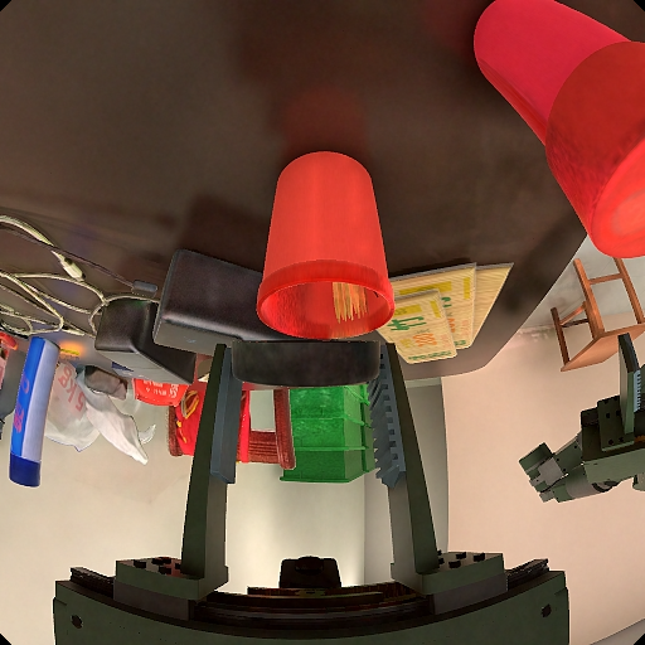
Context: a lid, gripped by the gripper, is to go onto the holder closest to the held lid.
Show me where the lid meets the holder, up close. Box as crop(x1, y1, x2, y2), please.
crop(130, 200, 410, 480)
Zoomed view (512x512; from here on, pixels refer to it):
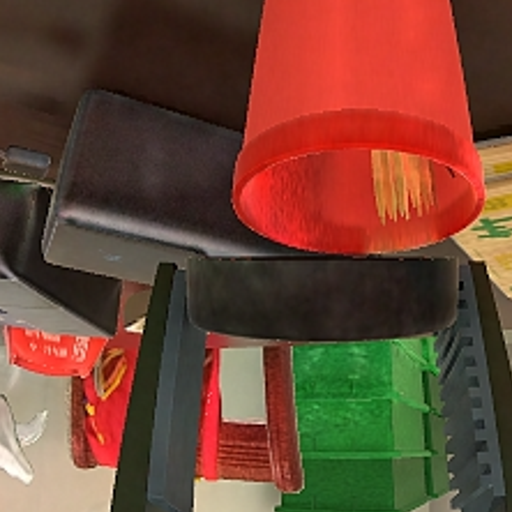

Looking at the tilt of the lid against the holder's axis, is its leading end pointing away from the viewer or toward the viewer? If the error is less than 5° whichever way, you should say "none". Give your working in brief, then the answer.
If it were straight, the lid would be seen about 70° from end-on
It's seen about 91° from end-on
Its tail end leans 91 - 70 = 21° away from the viewer, so its leading end points toward the viewer
So: Toward
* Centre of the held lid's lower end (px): [322, 258]
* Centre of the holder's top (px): [359, 211]
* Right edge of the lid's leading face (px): [456, 257]
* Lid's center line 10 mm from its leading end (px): [322, 309]
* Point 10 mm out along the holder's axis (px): [359, 258]
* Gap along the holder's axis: 9.8 mm
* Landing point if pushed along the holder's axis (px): [323, 212]
